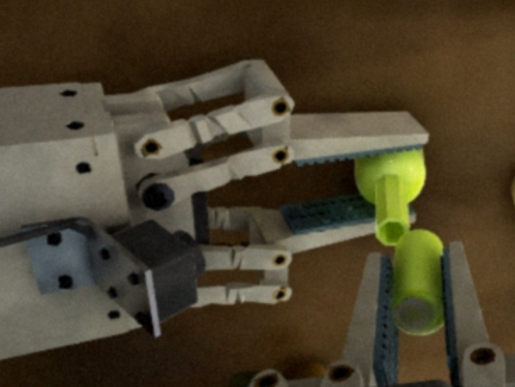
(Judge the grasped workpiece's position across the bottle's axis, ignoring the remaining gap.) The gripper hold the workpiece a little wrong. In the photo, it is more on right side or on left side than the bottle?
Right side
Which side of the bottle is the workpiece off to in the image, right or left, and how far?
Right, 9.0 mm
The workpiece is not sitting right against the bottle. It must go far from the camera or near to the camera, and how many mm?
Far from the camera, by 1.5 mm.
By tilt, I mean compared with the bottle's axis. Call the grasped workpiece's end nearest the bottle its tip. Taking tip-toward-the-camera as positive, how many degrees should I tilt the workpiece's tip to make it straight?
3 degrees
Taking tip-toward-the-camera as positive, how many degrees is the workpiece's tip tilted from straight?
-3 degrees
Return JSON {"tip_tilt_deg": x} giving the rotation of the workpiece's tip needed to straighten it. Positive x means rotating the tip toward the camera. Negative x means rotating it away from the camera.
{"tip_tilt_deg": 3}
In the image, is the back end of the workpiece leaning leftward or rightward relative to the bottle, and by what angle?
Leftward, 3°
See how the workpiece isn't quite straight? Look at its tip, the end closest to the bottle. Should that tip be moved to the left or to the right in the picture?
Left
